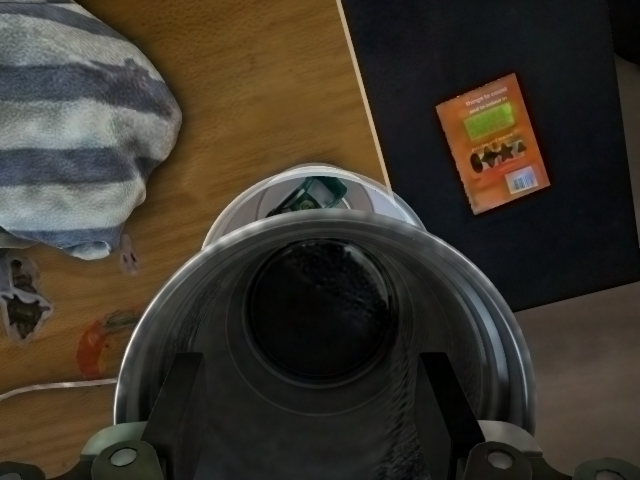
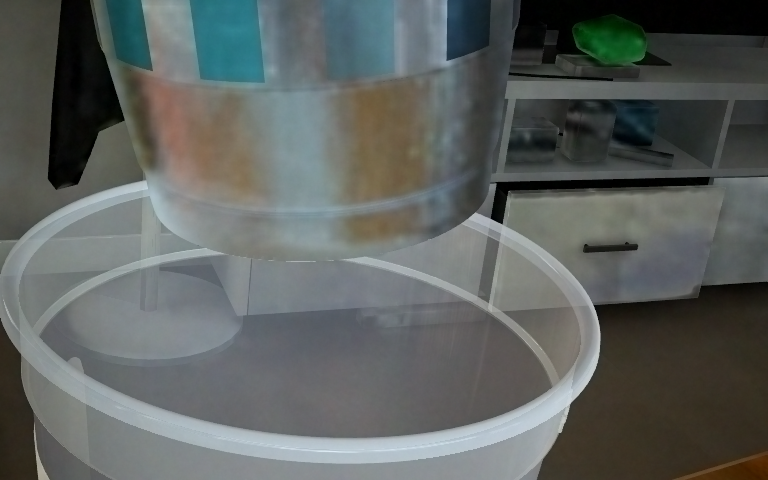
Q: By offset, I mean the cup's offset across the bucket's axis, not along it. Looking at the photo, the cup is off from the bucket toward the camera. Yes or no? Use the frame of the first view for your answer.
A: No
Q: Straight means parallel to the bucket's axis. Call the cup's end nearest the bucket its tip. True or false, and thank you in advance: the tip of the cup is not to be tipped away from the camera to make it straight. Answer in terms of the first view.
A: True
